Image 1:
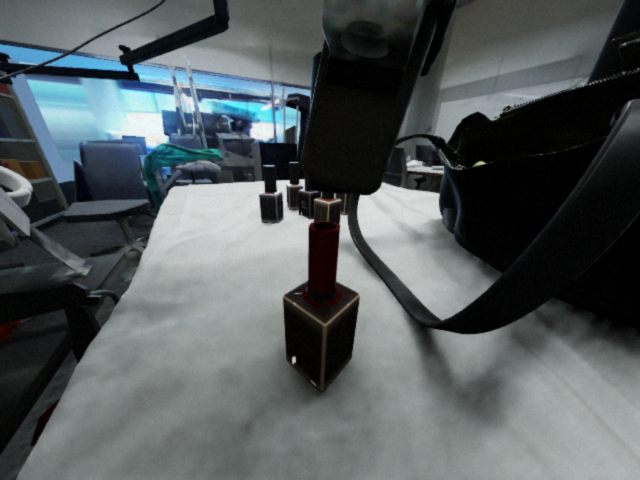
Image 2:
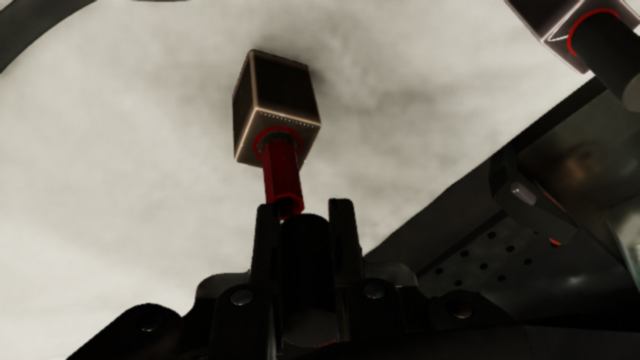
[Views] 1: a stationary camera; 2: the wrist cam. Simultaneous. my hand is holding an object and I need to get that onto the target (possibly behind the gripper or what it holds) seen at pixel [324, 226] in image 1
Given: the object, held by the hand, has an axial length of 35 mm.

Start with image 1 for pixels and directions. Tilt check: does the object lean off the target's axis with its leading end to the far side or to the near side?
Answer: near side
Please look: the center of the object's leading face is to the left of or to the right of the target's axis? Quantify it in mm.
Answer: 1.9 mm right
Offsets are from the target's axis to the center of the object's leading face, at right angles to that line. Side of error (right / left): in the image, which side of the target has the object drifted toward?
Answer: Right
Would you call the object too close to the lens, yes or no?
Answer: Yes
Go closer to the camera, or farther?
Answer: Farther.
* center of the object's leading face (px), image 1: [331, 189]
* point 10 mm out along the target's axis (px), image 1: [325, 200]
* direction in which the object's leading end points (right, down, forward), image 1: [-0.07, 0.93, 0.36]
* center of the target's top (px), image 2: [285, 207]
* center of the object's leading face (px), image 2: [304, 232]
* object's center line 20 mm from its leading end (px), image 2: [308, 284]
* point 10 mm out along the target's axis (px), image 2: [288, 229]
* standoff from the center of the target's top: 15.3 mm
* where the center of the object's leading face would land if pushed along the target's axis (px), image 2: [299, 198]
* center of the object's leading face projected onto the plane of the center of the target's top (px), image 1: [329, 231]
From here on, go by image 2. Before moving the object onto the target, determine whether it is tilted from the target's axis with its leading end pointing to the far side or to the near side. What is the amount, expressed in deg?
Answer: 1.4 degrees to the far side
